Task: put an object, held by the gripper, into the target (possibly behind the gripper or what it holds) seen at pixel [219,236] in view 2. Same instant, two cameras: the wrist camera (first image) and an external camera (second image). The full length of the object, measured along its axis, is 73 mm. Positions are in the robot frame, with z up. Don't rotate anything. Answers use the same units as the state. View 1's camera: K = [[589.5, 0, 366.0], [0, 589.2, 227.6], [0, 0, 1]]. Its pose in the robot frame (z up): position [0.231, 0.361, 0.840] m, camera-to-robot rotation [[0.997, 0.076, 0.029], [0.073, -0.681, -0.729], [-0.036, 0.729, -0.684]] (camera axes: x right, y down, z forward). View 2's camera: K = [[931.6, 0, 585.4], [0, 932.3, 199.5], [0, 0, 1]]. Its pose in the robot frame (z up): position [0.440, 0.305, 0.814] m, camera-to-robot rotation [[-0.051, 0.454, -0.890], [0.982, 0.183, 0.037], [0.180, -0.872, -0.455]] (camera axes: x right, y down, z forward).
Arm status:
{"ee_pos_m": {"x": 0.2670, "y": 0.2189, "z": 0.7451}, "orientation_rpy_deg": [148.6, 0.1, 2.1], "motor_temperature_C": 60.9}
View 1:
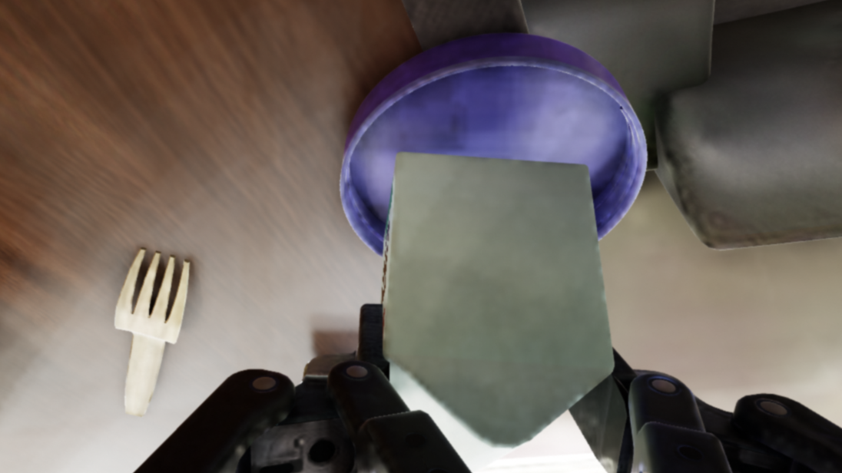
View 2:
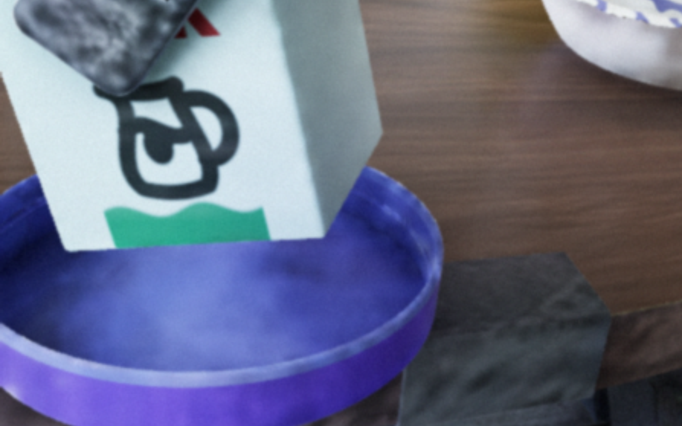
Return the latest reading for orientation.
[148.6, 0.1, 2.1]
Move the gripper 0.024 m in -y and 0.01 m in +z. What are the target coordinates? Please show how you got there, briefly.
Now at {"x": 0.2670, "y": 0.2189, "z": 0.7451}
Move by {"x": 0.0000, "y": -0.0240, "z": 0.0100}
x: 0.2670 + 0.0000 = 0.2670
y: 0.2189 - 0.0240 = 0.1949
z: 0.7451 + 0.0100 = 0.7551
So: {"x": 0.2670, "y": 0.1949, "z": 0.7551}
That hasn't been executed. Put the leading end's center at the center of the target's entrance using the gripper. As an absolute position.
{"x": 0.2729, "y": 0.2167, "z": 0.7360}
